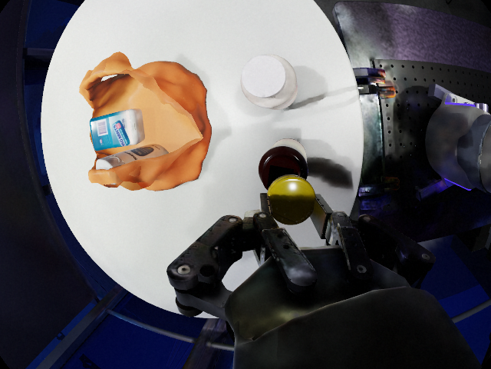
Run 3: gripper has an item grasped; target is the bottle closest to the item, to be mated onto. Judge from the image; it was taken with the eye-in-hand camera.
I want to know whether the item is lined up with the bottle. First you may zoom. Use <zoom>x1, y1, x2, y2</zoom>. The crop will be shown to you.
<zoom>230, 100, 360, 230</zoom>
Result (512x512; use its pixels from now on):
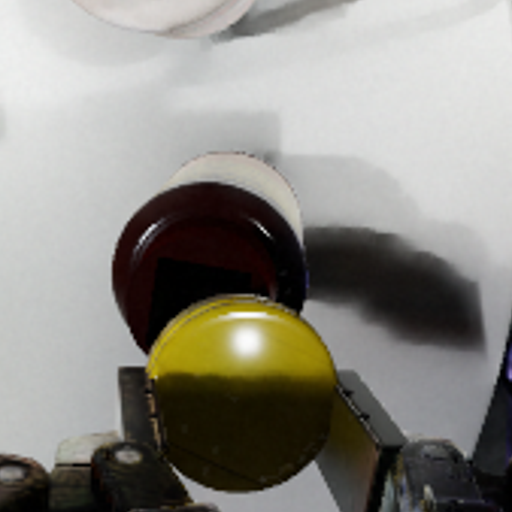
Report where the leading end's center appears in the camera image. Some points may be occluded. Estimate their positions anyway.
[235, 384]
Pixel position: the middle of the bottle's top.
[197, 310]
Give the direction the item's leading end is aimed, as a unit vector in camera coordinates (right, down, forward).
[0.07, -0.17, 0.98]
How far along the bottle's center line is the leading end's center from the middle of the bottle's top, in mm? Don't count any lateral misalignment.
8 mm
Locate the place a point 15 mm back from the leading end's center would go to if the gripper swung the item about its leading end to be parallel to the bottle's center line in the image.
[229, 413]
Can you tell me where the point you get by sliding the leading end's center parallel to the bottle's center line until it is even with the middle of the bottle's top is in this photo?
[237, 372]
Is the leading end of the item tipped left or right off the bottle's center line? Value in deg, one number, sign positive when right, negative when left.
-9
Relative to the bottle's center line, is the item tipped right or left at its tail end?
right
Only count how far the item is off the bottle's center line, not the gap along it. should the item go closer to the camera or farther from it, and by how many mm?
closer to the camera, 12 mm
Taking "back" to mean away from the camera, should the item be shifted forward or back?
forward
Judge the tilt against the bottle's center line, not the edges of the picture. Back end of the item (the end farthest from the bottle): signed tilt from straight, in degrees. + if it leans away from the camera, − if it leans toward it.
-11°
